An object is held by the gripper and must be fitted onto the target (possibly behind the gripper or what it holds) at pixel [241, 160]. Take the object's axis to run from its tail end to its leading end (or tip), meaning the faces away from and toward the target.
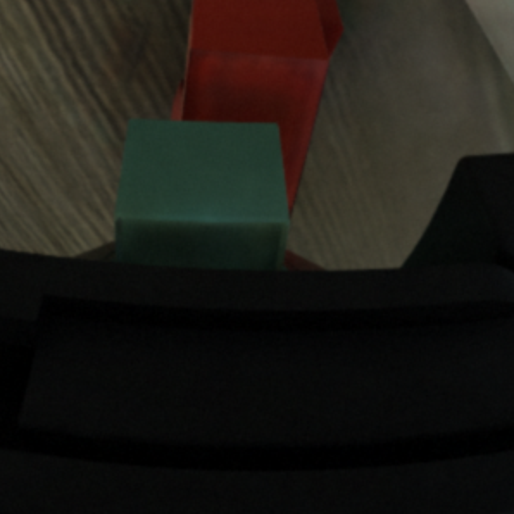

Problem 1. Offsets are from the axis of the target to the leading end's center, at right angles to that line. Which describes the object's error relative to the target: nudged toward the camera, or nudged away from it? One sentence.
It's nudged away from the camera.
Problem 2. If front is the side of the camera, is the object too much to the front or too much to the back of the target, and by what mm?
Too much to the back, 7.6 mm.
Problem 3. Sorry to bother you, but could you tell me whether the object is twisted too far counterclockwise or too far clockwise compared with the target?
Counterclockwise
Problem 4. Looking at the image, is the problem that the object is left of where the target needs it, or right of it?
It's left of it.
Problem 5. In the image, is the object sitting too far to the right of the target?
No
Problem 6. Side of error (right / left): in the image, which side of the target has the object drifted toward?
Left
